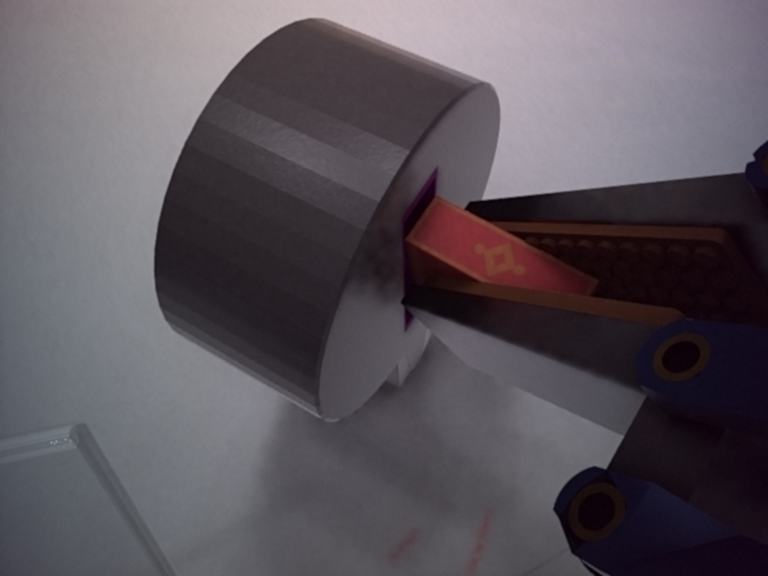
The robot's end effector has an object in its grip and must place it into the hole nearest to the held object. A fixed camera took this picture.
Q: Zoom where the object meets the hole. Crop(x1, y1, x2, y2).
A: crop(240, 90, 520, 370)
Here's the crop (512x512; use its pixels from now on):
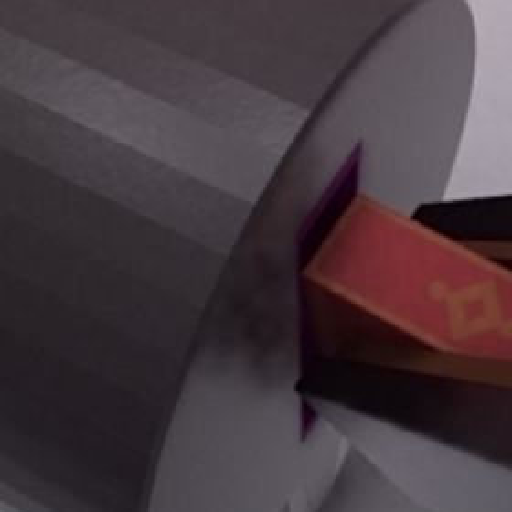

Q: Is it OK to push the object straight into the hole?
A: Not yet. Swing the object's tail end 3° toward the top of the picture and 3° to the far side, pivoting on its leading end. Roll it 8° clockwise, as seen from its tail end. Shift the object 4.5 mm to the far side. Then guide it straight in.
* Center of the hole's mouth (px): (327, 312)
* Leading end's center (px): (344, 321)
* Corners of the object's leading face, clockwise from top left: (358, 190), (377, 356), (333, 421), (299, 274)
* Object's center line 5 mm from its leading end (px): (382, 342)
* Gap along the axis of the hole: 3.3 mm
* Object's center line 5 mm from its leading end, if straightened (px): (383, 340)
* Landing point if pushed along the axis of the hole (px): (318, 308)
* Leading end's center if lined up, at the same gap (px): (352, 324)
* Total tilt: 4°
